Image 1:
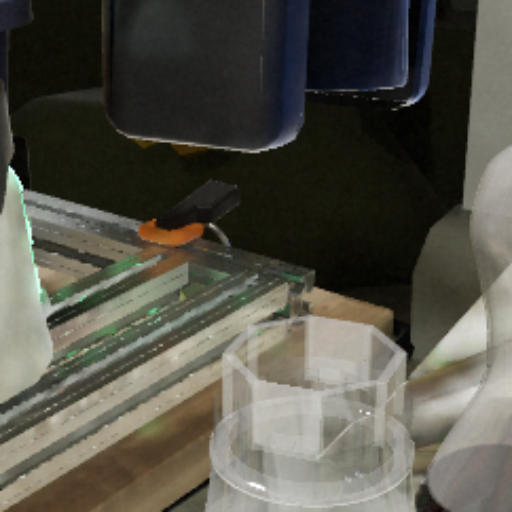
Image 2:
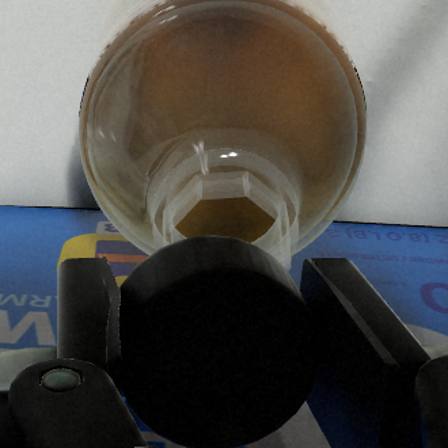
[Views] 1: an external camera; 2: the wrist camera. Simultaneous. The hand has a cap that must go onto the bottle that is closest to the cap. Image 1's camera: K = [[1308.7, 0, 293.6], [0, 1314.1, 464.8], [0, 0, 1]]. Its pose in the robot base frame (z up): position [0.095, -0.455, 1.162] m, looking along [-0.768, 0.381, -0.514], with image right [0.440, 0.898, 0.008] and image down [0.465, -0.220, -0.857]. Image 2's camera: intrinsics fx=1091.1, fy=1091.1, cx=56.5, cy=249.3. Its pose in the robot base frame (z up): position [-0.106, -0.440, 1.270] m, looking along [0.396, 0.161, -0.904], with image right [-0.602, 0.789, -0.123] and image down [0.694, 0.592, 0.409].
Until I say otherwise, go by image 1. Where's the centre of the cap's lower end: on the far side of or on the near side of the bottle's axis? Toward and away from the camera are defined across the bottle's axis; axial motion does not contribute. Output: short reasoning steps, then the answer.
Image 1: leading end at (279,79), bottle at (315,352)
Image 2: leading end at (205,326), bottle at (227,249)
Let g be the gap along the axis, d the offset away from image 1's camera, and s the offset to the right in image 1
s ≈ -4.9 mm
In image 1 it looks 31.9 mm out along the axis: 0.9 g + 0.44 d + 0.01 s = 31.9
In image 2 it looks -3.9 mm across the axis (right is positive): 0.94 d + 0.35 s = -3.9
Solving: g = 36.6 mm, d = -2.3 mm
So: Near side
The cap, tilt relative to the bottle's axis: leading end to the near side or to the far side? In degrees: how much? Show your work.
If it were straight, the cap would be seen about 75° from end-on
It's seen about 86° from end-on
Its rear end leans 86 - 75 = 11° to the far side, so its leading end points to the near side
So: Near side, 11°
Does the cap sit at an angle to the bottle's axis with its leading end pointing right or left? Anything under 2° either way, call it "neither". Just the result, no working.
neither
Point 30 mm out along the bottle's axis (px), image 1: (319,130)
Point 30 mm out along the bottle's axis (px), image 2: (230,326)
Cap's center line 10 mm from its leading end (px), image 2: (217,355)
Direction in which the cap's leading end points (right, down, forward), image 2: [-0.05, -0.36, 0.93]
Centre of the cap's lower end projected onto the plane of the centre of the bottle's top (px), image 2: (205,231)
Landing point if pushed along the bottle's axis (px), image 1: (279,359)
